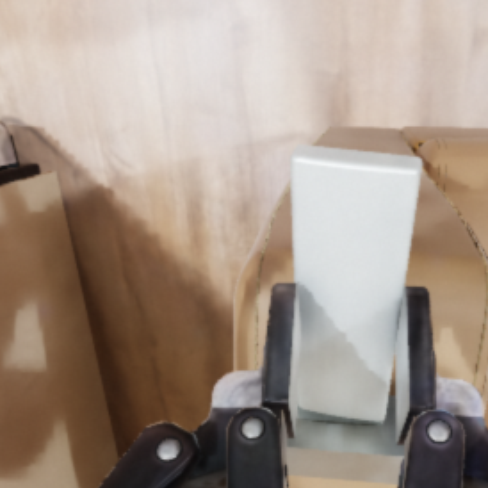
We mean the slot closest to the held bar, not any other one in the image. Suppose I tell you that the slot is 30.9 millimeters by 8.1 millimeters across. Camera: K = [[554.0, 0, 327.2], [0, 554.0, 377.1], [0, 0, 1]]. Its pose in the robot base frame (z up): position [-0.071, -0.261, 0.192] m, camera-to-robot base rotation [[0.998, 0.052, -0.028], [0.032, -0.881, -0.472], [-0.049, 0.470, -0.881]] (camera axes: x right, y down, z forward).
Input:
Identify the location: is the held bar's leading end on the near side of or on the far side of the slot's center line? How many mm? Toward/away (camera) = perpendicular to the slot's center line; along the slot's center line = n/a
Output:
1 mm to the near side
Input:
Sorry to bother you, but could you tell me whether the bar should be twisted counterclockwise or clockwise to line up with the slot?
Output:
Counterclockwise
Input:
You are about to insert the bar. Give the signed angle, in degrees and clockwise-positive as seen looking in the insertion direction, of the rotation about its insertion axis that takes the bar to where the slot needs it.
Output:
-6°
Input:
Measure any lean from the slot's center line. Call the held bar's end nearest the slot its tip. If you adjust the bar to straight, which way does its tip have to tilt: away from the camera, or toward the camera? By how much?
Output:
Away from the camera, 8 degrees
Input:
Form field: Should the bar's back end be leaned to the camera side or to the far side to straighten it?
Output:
The back end should be leaned 8° to the camera side.
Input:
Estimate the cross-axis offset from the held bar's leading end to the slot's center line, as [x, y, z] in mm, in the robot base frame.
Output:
[-0.7, 0.3, -0.5]
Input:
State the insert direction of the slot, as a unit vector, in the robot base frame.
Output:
[0.00, -0.89, -0.45]
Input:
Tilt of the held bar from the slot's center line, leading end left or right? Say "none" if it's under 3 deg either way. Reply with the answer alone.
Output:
none
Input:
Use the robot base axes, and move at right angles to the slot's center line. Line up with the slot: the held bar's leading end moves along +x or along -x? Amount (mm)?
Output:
1 mm -x
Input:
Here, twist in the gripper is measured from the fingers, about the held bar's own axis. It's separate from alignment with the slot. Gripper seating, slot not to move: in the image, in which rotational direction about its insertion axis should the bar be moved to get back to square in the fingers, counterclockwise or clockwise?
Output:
Counterclockwise
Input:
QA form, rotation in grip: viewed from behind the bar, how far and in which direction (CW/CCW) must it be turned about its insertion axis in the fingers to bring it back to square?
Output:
9° CCW
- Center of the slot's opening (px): (339, 414)
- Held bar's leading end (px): (341, 410)
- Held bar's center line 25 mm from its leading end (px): (344, 358)
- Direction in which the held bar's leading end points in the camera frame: [-0.02, 0.68, 0.73]
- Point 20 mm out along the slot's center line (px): (341, 381)
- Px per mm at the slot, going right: 2.9
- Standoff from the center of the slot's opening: 4 mm
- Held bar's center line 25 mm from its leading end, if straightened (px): (343, 367)
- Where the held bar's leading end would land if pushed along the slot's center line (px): (341, 415)
